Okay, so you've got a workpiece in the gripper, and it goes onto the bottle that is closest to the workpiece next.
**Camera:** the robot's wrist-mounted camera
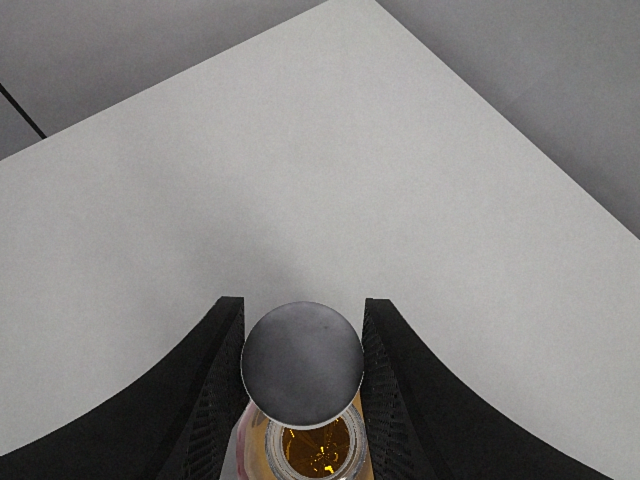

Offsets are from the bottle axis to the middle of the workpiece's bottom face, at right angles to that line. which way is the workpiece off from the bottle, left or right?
left
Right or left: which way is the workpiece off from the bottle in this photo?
It's off to the left.
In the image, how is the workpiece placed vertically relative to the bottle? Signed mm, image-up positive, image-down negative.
+15.9 mm
